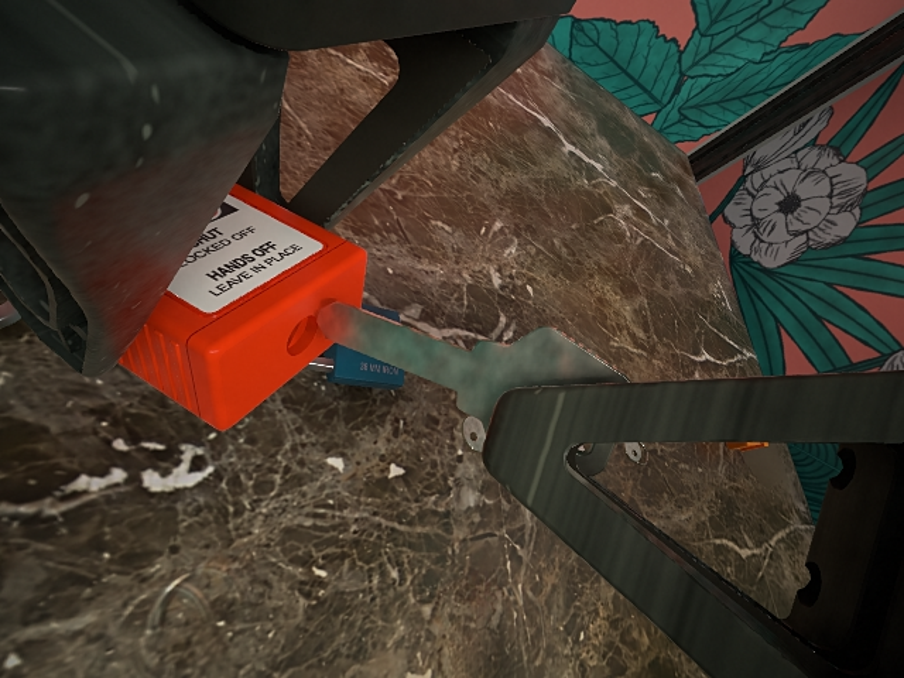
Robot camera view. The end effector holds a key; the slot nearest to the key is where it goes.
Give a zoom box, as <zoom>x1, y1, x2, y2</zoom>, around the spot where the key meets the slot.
<zoom>240, 170, 490, 420</zoom>
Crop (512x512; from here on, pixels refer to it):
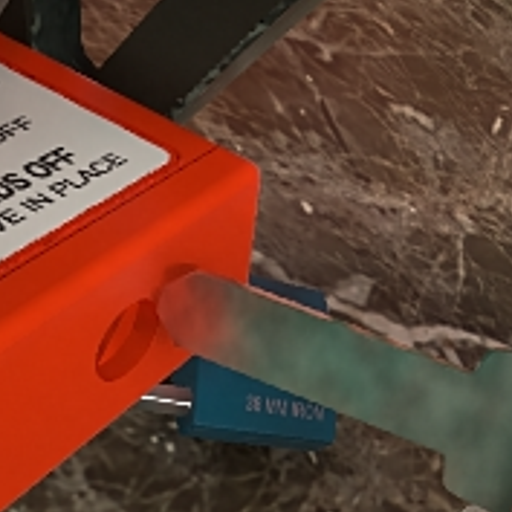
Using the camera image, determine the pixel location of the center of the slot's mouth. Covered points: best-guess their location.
[128, 340]
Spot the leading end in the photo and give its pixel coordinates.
[163, 297]
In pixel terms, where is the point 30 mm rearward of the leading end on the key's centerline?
[474, 417]
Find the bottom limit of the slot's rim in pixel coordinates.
[103, 380]
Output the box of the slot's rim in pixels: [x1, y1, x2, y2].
[95, 298, 158, 381]
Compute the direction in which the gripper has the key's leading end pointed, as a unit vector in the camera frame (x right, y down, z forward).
[-0.91, -0.34, 0.21]
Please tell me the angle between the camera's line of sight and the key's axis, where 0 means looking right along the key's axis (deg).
63°
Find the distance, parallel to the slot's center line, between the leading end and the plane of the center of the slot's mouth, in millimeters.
1.3 mm
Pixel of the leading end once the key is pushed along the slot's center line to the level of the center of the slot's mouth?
[152, 290]
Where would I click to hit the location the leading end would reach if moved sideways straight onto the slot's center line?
[139, 346]
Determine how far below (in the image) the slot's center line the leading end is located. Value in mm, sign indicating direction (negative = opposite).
-4.9
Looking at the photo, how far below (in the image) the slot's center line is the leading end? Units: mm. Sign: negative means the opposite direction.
-4.9
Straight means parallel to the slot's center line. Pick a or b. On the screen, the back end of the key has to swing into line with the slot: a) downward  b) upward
a
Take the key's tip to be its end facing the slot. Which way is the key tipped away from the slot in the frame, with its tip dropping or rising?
dropping
